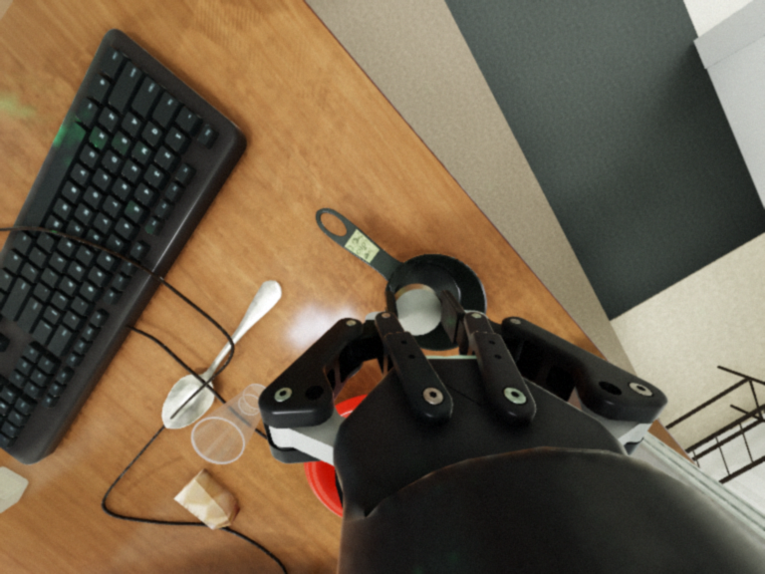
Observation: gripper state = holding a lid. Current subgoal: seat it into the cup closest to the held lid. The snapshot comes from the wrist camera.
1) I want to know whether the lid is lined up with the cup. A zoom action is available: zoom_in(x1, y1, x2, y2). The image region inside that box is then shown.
zoom_in(270, 140, 550, 420)
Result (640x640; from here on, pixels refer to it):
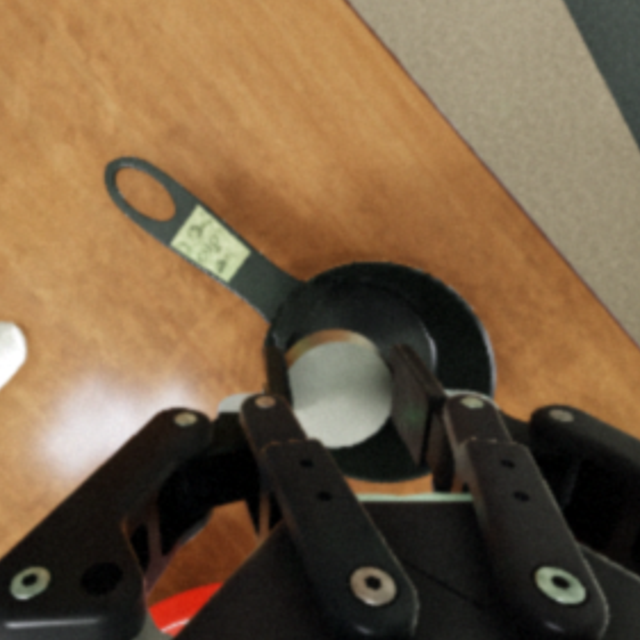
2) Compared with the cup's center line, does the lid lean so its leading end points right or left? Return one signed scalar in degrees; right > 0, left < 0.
-2
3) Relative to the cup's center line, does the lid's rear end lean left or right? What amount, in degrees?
right, 2°
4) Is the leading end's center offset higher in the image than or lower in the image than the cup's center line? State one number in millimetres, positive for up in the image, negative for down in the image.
1.9
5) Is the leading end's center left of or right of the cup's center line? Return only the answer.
left
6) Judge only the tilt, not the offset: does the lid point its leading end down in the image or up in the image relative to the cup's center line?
up
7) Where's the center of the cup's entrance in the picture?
(378, 376)
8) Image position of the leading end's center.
(332, 383)
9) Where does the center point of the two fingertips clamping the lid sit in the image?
(334, 370)
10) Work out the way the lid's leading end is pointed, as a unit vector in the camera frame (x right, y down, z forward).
[-0.02, -0.29, 0.96]
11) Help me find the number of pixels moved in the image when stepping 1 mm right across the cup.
2.7
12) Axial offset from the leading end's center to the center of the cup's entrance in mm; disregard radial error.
Can't tell exactly from this far: probably 4 to 25 mm. A closer look would settle it.
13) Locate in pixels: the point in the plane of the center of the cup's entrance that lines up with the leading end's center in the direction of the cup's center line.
(326, 370)
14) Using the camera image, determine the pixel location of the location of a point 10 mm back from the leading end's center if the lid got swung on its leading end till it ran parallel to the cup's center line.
(336, 391)
